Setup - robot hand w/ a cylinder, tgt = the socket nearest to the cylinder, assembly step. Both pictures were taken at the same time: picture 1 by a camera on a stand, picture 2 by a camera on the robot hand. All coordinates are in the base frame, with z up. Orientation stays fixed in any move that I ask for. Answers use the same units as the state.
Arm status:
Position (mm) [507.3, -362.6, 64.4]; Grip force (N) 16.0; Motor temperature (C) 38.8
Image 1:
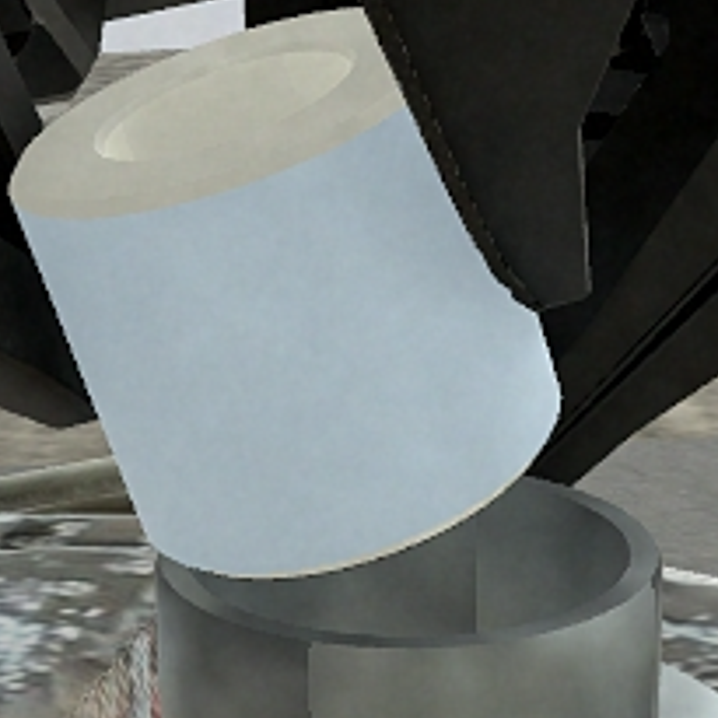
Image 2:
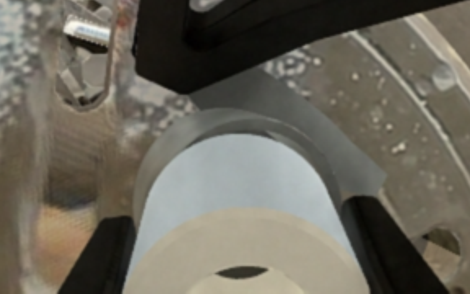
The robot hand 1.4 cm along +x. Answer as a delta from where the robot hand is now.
[14.0, 0.0, 0.0]
